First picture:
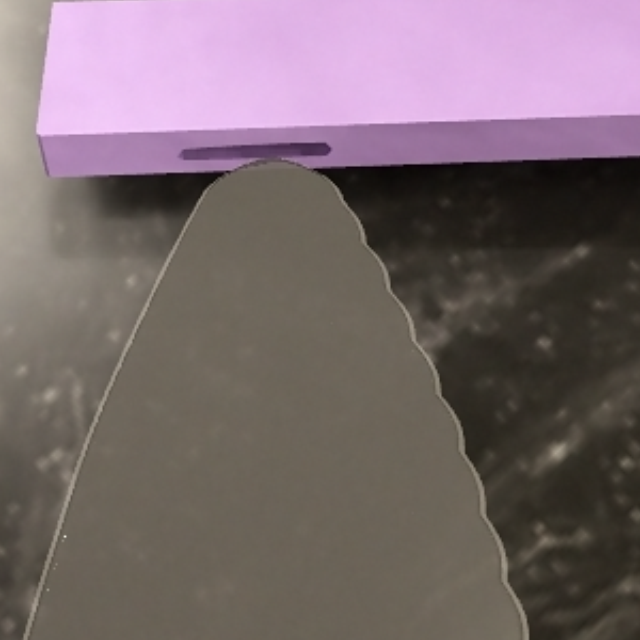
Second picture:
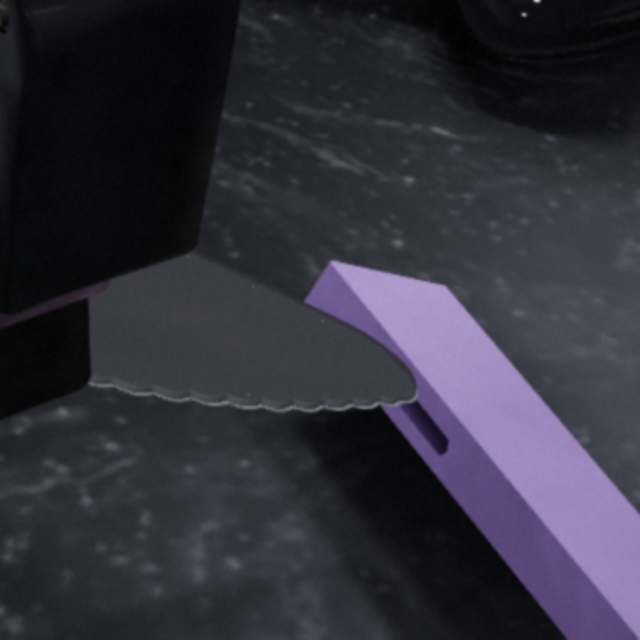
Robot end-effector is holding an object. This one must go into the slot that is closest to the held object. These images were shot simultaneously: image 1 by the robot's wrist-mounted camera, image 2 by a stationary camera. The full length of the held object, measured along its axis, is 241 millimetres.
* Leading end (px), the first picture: (270, 157)
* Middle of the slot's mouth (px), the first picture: (254, 151)
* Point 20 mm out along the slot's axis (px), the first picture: (255, 253)
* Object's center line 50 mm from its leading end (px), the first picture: (273, 459)
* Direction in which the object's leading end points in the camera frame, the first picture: [-0.04, -0.75, 0.66]
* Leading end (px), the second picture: (409, 369)
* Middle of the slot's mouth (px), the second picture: (409, 405)
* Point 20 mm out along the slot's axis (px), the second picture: (327, 390)
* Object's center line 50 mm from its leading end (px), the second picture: (186, 327)
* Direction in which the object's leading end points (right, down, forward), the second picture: [0.68, 0.14, 0.72]
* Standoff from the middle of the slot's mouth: 8.7 mm
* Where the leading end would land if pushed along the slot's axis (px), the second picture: (444, 376)
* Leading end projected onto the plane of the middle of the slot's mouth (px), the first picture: (269, 114)
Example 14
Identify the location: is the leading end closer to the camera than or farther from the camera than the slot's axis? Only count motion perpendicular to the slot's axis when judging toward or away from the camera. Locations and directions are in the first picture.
Closer
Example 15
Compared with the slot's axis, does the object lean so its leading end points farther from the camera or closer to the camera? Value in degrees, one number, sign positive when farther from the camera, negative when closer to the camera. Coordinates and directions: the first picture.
0
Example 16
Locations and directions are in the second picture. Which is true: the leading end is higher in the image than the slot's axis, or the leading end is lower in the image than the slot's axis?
Higher
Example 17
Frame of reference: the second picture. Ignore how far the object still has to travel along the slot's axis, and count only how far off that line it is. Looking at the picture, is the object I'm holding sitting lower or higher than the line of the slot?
higher
